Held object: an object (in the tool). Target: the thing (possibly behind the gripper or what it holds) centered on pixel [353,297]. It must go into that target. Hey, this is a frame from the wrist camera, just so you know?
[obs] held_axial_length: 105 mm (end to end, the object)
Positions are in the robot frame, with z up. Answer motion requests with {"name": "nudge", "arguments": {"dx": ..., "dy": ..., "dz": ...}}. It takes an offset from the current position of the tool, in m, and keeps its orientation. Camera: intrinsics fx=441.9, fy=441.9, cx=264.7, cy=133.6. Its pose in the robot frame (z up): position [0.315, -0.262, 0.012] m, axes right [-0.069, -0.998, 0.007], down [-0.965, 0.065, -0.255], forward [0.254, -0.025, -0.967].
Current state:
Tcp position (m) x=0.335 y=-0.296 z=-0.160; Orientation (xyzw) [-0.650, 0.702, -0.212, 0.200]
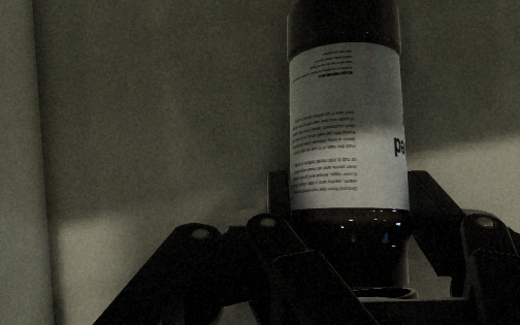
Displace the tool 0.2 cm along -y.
{"name": "nudge", "arguments": {"dx": 0.000, "dy": -0.002, "dz": 0.000}}
